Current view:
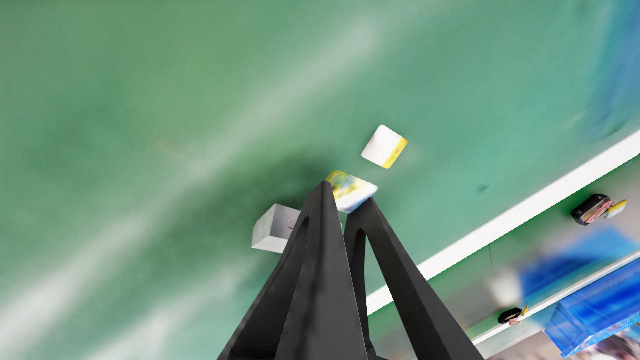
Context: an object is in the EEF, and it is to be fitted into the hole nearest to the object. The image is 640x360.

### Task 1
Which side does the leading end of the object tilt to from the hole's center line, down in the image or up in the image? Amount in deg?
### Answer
11 degrees down

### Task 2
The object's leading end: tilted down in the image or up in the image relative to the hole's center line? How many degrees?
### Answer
11 degrees down

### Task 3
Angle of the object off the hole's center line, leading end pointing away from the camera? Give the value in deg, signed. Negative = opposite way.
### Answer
-6

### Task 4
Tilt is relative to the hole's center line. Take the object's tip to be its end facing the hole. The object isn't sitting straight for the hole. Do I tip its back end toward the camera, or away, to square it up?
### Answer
Toward

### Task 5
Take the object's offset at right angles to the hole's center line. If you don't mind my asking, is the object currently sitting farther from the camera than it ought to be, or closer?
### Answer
farther

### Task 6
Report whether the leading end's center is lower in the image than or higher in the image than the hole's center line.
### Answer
Higher

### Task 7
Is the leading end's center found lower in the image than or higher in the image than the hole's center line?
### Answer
Higher

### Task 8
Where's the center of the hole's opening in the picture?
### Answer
[308, 228]

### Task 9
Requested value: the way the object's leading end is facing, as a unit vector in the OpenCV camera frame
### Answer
[-0.50, 0.62, 0.61]

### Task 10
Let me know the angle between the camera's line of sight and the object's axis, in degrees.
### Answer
49

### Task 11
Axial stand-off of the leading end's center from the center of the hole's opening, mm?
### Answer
20 mm

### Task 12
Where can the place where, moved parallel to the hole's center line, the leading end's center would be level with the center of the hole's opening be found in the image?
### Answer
[310, 218]
